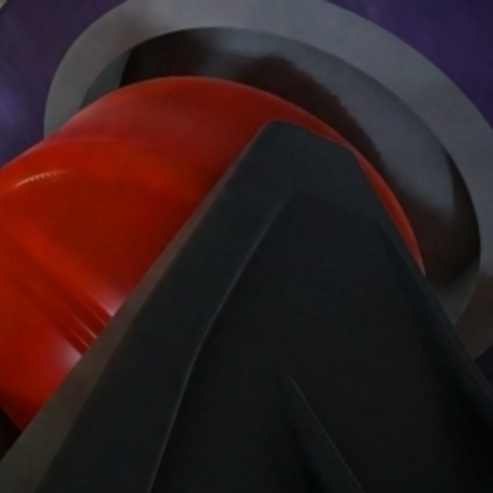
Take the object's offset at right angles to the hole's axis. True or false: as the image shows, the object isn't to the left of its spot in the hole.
False
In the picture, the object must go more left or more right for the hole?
More right
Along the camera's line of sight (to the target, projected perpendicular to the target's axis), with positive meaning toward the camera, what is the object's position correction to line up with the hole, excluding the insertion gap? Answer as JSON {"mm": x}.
{"mm": 6}
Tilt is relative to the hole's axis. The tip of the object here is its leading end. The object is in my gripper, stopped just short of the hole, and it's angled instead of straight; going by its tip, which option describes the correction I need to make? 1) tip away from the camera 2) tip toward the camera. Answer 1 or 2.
2
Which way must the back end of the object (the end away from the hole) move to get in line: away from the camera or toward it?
Away from the camera
